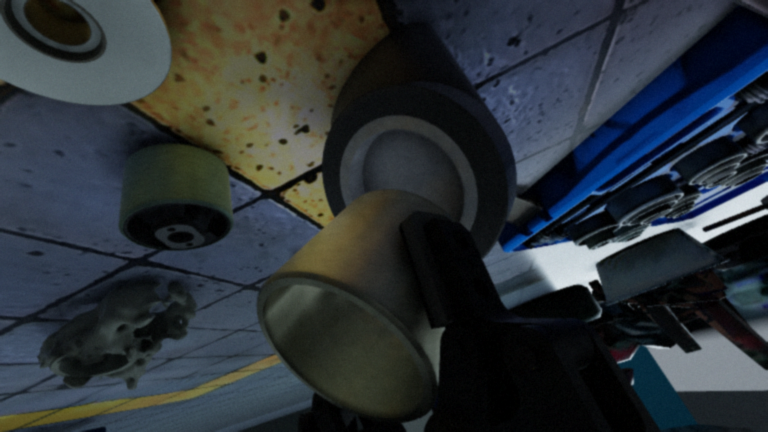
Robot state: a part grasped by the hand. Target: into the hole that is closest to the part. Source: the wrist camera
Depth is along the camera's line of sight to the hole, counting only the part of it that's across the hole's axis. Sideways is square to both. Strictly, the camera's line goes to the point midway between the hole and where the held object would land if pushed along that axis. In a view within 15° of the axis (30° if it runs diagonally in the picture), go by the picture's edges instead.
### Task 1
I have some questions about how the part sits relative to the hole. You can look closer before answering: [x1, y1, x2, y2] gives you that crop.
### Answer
[280, 30, 610, 360]
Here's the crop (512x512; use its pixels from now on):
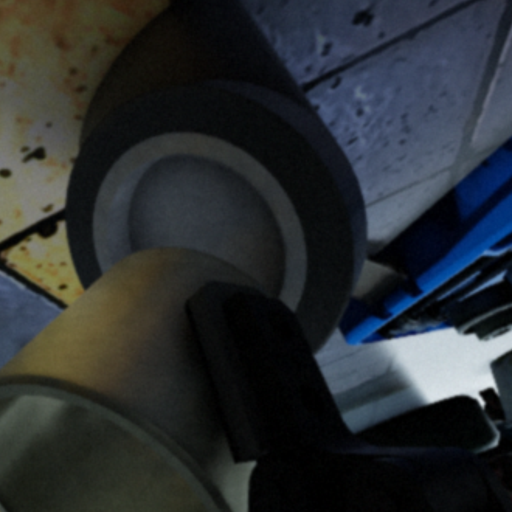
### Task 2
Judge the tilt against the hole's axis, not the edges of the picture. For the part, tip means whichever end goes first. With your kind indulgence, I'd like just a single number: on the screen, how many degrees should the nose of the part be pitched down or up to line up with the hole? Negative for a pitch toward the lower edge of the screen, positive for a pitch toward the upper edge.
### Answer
-7°
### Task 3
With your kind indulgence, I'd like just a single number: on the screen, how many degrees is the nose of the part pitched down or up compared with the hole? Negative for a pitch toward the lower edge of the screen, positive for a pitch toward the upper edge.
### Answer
+7°
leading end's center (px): [189, 346]
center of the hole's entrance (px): [188, 253]
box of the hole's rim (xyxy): [107, 154, 285, 340]
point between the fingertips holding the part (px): [138, 366]
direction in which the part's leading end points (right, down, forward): [0.41, -0.48, 0.78]
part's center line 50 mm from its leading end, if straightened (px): [95, 450]
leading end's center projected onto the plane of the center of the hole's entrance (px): [224, 307]
